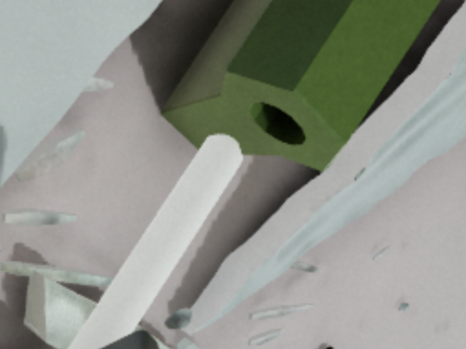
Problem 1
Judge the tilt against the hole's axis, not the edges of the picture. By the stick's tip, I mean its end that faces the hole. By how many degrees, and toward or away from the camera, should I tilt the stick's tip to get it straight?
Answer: 10 degrees, toward the camera.
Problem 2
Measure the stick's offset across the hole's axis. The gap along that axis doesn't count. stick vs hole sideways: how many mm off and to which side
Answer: 5 mm, left
